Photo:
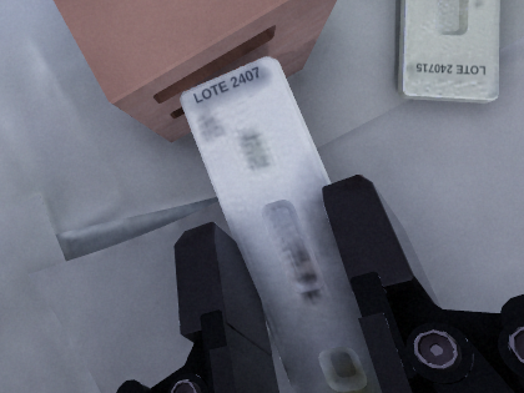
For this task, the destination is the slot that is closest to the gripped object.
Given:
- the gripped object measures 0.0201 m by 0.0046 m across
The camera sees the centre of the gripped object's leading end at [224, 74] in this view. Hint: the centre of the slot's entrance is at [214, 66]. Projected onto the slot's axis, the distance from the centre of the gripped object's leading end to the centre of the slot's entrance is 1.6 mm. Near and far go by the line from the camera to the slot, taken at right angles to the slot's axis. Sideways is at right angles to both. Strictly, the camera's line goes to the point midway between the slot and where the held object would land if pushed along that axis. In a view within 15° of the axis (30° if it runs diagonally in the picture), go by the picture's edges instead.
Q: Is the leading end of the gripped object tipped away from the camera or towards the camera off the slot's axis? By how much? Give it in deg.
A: 2 degrees towards
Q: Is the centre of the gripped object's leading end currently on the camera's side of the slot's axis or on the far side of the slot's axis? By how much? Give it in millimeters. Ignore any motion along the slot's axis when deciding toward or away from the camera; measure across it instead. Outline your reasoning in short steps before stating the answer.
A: Leading end at [224, 74], slot at [214, 66]
Gap along the axis ≈ 1.6 mm
Pushed straight in, it lands at [220, 68]
Its miss has a component of 4.9 px away from the camera
Scale that way ≈ 1.05 px/mm
Offset = 4.9 / 1.05 = 4.7 mm
=> 4.7 mm to the far side
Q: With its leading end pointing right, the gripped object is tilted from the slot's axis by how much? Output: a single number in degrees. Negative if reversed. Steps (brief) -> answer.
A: Leading end at [224, 74]
50 mm back along its center line: [328, 327]
If it were straight, that would be at [374, 315]
The difference has a component of 46.3 px left
At about 5.78 px/mm, that's 46.3 / 5.78 = 8.0 mm
Its tail end leans asin(8.0 / 50) = 9° that way, so its leading end points right
=> 9
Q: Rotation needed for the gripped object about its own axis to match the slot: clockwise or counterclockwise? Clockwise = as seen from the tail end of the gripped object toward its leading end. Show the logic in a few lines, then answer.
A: Across its leading end, its midline runs from [180, 94] to [273, 53]
Matched to the slot, that would run from [177, 93] to [274, 55]
So it's rolled about 16° counterclockwise
=> Clockwise
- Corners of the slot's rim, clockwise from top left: [151, 96], [276, 23], [273, 38], [159, 104]
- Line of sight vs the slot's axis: 78 degrees
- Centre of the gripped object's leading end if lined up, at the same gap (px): [218, 73]
